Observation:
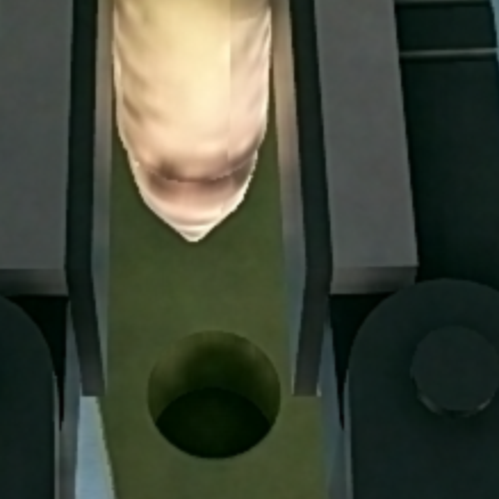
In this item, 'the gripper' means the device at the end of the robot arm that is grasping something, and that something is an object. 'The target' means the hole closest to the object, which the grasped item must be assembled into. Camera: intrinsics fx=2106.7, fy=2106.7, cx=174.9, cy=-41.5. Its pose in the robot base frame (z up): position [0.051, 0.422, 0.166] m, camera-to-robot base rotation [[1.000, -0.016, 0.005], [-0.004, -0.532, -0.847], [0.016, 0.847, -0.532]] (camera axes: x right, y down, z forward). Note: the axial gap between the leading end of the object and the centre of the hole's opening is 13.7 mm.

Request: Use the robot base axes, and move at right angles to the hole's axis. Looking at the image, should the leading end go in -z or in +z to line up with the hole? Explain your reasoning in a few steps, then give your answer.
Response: Move right ≈ 2.2 mm, along [1.00, 0.00, 0.04]
Move away from the camera ≈ -10.1 mm, along [0.04, 0.00, -1.00]
z: 2.2 × 0.04 + -10.1 × -1.0 = 10.2 mm
So: +z
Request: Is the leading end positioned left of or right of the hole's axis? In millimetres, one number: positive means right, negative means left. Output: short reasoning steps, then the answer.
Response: Leading end at (193, 233), hole at (214, 393)
Gap along the axis ≈ 13.7 mm
Pushed straight in, it lands at (192, 293)
Its miss has a component of 23.0 px left
Scale that way ≈ 10.49 px/mm
Offset = 23.0 / 10.49 = 2.2 mm
So: -2.2
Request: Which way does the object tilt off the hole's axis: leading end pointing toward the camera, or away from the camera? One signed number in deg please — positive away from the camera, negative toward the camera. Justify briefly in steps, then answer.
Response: Leading end at (193, 233)
30 mm back along its center line: (191, 46)
If it were straight, that would be at (194, 73)
The difference has a component of 27.8 px away from the camera
At about 10.99 px/mm, that's 27.8 / 10.99 = 2.5 mm
Its rear end leans asin(2.5 / 30) = 5° that way, so its leading end points toward the camera
So: -5
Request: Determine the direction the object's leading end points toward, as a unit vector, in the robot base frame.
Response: [0.01, -1.00, 0.08]
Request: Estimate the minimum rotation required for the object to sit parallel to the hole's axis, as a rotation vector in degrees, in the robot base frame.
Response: [5, 0, 0]
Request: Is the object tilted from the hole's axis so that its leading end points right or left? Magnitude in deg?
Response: Right, 1°
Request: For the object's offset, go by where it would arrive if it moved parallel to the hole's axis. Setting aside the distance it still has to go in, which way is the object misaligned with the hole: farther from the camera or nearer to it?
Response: Farther
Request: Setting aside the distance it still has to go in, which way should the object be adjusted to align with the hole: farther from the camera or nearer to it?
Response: Nearer
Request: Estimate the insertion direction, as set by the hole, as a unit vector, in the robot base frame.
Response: [0.00, -1.00, 0.00]
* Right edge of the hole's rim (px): (281, 395)
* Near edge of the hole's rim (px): (212, 459)
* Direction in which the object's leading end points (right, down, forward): [0.01, 0.60, 0.80]
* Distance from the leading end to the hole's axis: 10.3 mm
